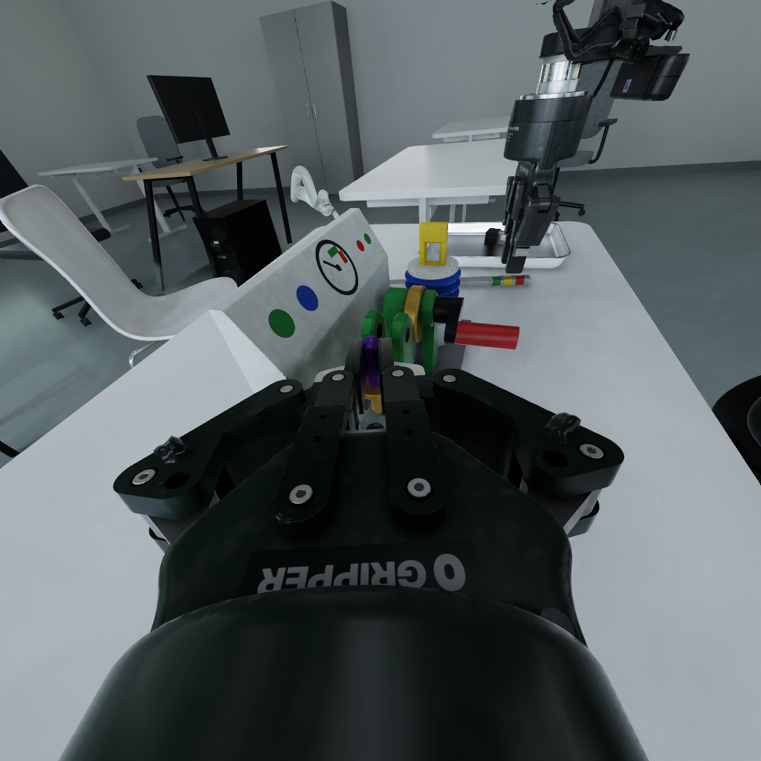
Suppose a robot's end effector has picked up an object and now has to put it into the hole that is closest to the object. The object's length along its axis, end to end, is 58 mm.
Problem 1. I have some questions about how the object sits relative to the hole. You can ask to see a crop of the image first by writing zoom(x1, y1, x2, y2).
zoom(320, 380, 420, 480)
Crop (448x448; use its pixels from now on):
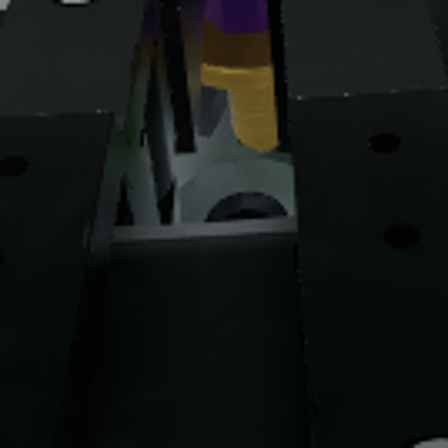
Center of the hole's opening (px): (246, 225)
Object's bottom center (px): (263, 139)
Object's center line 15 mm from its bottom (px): (254, 69)
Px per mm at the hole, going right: 6.9
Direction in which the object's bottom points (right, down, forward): [0.07, 0.71, 0.70]
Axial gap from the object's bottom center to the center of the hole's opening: 11.4 mm
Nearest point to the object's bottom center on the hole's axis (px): (237, 175)
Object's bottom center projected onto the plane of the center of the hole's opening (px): (270, 188)

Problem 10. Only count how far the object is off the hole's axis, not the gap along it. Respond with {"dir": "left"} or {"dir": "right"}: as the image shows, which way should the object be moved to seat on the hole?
{"dir": "left"}

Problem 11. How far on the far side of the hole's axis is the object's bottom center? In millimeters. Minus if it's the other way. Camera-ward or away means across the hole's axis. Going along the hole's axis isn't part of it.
6.1
